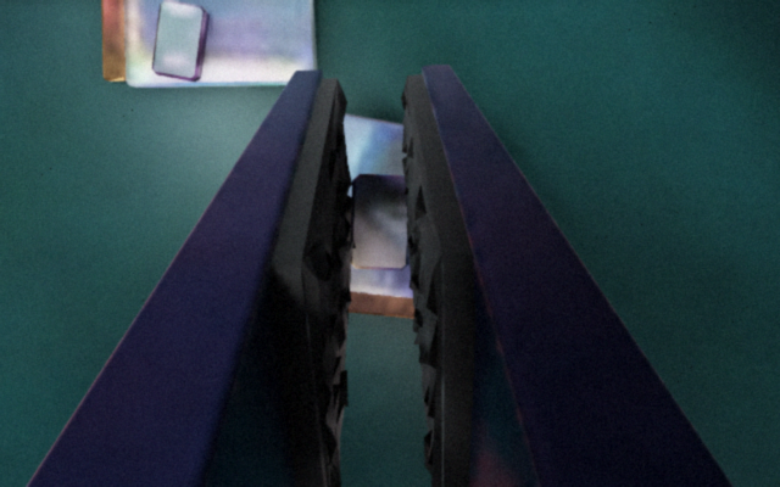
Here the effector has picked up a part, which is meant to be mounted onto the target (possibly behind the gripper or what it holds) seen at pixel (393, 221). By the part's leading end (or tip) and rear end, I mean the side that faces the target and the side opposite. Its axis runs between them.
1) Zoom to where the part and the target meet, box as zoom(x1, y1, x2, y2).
zoom(210, 20, 540, 350)
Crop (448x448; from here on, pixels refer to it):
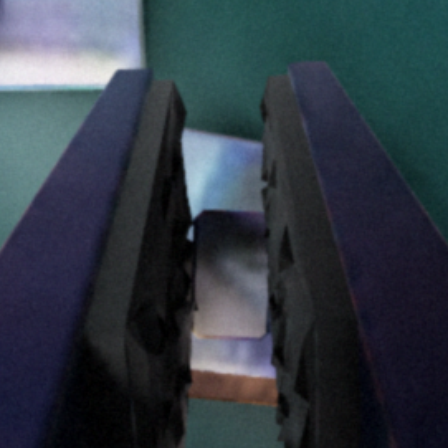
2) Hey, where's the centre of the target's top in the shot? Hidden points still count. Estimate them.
x=250, y=273
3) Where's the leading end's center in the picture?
x=232, y=273
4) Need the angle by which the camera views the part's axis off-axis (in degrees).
6.1
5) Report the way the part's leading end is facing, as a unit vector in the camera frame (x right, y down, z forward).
[-0.01, -0.14, 0.99]
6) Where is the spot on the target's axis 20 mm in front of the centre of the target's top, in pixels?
x=251, y=289
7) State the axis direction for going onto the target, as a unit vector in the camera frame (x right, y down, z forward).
[0.00, -0.13, 0.99]
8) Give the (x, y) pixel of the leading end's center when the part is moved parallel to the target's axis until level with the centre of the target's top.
x=234, y=252
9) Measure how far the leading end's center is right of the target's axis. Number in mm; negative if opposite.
-2.2
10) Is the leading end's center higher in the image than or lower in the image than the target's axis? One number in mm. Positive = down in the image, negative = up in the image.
-3.0
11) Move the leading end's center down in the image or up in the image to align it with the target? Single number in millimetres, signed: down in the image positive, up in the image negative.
+3.0
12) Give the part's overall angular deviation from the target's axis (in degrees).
0.9
